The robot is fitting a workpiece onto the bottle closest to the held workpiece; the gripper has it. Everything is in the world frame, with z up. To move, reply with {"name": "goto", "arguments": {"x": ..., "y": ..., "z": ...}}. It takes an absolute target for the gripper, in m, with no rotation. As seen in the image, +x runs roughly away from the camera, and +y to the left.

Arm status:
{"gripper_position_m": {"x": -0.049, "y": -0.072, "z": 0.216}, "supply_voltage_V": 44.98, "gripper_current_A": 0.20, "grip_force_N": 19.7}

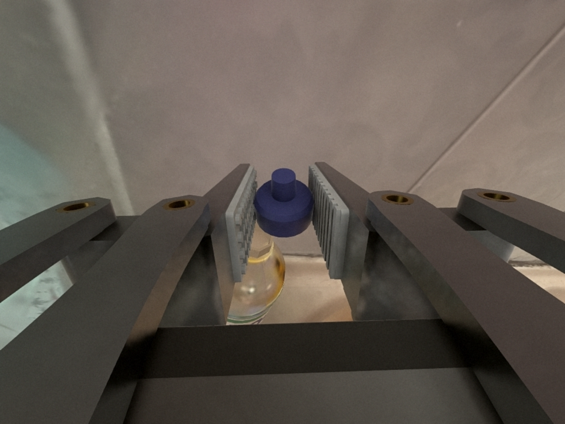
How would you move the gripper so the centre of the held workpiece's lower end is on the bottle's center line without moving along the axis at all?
{"name": "goto", "arguments": {"x": -0.047, "y": -0.063, "z": 0.216}}
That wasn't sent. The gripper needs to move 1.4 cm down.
{"name": "goto", "arguments": {"x": -0.049, "y": -0.072, "z": 0.202}}
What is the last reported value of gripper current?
0.20 A
